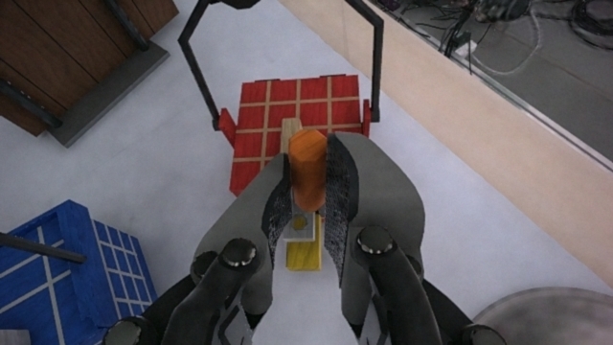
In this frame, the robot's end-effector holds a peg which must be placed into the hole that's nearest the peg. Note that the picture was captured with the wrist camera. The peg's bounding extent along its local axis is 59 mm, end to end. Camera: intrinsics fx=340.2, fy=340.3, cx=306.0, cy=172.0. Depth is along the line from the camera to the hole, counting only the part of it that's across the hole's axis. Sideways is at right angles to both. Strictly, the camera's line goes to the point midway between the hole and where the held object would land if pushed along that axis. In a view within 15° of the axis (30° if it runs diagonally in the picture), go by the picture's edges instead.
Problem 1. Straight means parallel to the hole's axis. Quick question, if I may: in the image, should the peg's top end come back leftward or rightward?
It should come back 7° leftward.

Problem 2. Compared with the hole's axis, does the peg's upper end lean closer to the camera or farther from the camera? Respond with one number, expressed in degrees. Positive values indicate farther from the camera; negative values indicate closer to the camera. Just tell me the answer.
0
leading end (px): (310,210)
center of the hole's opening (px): (298,221)
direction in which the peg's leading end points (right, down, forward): [0.02, 0.47, 0.88]
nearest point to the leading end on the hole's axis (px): (293,211)
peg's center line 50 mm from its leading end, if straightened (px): (293,164)
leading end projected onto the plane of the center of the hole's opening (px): (314,220)
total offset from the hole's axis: 8.4 mm
